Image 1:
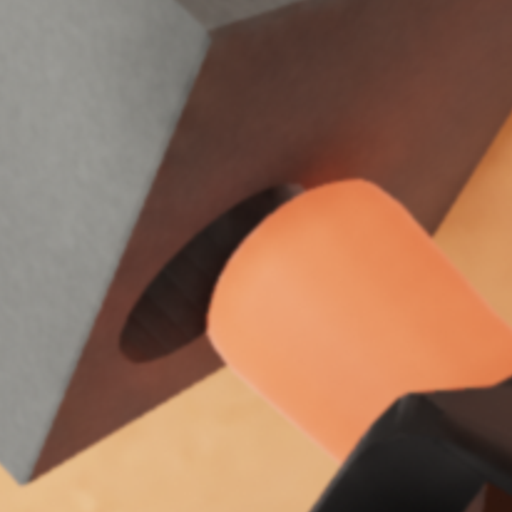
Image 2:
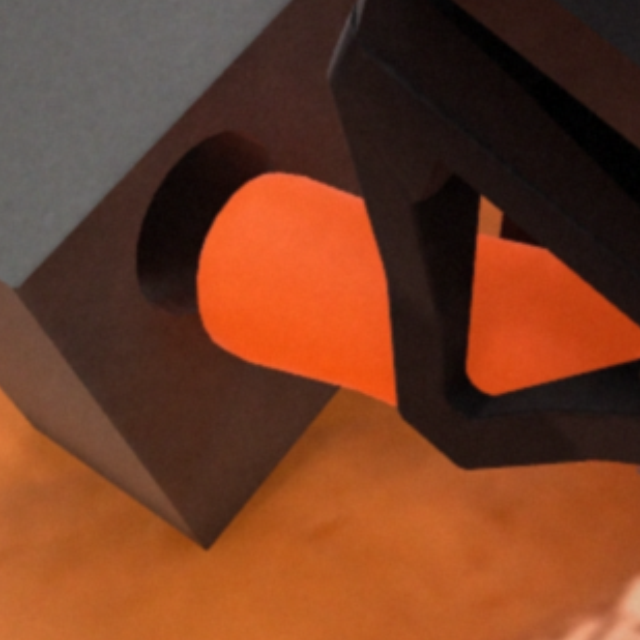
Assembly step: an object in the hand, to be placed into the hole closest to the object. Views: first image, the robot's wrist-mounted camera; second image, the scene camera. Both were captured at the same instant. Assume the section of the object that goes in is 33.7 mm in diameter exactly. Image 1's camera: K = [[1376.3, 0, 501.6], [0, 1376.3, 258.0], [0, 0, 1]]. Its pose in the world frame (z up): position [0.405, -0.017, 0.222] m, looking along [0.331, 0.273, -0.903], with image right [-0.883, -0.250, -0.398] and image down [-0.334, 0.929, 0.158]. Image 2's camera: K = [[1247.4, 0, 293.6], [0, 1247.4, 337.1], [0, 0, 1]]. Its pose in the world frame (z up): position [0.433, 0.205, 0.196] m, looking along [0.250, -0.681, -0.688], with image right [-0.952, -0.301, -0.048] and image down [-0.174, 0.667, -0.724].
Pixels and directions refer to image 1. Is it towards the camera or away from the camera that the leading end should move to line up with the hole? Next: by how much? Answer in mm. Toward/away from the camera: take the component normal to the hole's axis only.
towards, 5.3 mm
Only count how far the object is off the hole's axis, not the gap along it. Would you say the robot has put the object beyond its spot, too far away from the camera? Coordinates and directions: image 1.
Yes
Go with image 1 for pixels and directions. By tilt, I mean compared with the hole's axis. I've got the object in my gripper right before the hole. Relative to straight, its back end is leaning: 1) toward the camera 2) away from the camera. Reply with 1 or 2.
1
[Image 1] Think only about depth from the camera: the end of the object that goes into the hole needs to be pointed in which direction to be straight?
Toward the camera
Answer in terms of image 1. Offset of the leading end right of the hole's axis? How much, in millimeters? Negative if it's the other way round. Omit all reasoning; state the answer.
8.9
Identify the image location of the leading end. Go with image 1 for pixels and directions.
[289, 258]
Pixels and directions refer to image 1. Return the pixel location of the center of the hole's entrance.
[217, 274]
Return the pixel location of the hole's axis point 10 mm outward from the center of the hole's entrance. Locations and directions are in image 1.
[264, 323]
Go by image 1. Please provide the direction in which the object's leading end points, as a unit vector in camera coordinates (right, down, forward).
[-0.69, -0.63, 0.34]
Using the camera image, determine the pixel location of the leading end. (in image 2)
[249, 260]
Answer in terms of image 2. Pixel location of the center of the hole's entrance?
[209, 225]
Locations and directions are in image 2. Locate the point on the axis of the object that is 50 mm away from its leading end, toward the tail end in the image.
[493, 339]
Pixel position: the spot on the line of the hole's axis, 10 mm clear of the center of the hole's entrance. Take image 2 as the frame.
[251, 248]
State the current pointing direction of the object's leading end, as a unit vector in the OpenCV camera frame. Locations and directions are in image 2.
[-0.79, -0.28, 0.55]
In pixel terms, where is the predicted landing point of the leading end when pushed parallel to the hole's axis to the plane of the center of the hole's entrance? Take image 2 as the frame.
[233, 251]
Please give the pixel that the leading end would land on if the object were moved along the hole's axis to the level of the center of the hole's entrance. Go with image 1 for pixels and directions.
[270, 240]
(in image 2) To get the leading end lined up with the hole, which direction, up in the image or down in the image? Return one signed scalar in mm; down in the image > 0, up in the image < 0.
-2.1
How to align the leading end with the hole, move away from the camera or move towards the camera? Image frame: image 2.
towards
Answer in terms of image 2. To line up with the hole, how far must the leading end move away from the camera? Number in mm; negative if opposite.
-10.2
